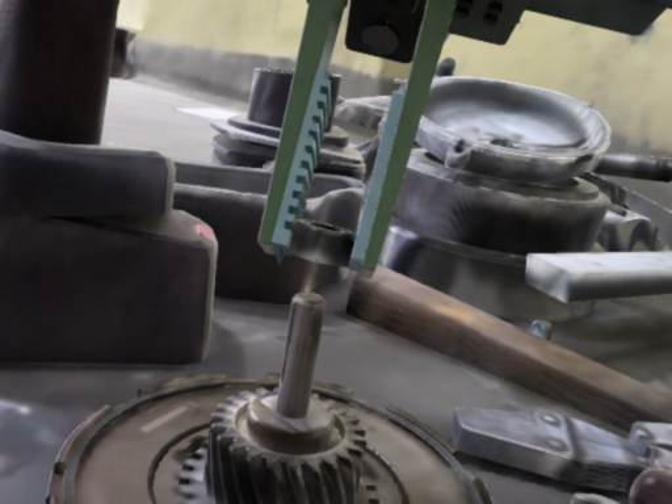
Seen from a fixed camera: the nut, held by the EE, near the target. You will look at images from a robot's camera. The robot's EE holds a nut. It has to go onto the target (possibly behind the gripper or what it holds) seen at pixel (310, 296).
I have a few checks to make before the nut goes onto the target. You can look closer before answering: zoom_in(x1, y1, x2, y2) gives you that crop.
zoom_in(270, 220, 410, 360)
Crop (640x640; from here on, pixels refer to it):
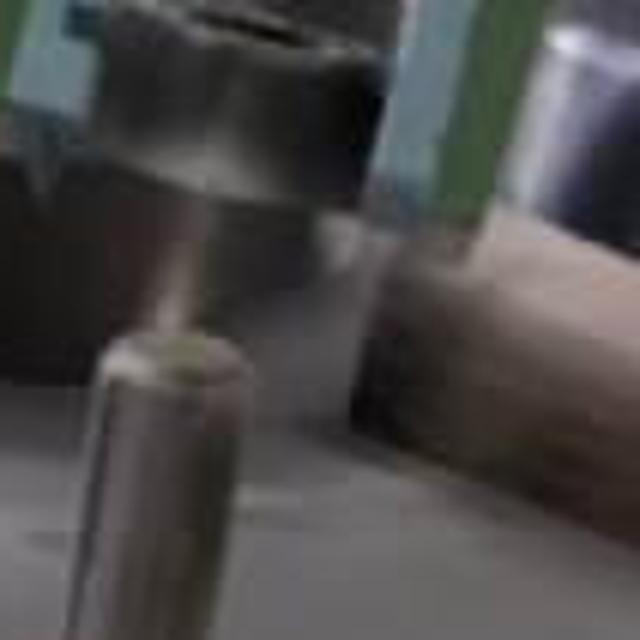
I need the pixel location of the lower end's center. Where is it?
[221, 169]
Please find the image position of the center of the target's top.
[182, 350]
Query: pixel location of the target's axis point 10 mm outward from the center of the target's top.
[208, 188]
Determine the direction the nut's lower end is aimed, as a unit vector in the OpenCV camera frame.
[-0.24, 0.96, 0.14]
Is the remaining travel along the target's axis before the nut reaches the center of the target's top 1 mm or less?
No
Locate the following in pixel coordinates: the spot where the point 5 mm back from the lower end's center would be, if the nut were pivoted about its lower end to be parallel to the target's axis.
[234, 86]
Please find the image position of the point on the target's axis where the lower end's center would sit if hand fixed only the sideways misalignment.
[211, 169]
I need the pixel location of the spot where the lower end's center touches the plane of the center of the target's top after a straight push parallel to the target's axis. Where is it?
[192, 349]
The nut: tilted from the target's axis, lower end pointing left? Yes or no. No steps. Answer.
Yes
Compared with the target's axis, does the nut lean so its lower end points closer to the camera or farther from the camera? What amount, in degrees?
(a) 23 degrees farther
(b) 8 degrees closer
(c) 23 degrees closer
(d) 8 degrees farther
b
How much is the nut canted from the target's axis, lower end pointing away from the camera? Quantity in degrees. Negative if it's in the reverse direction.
-8
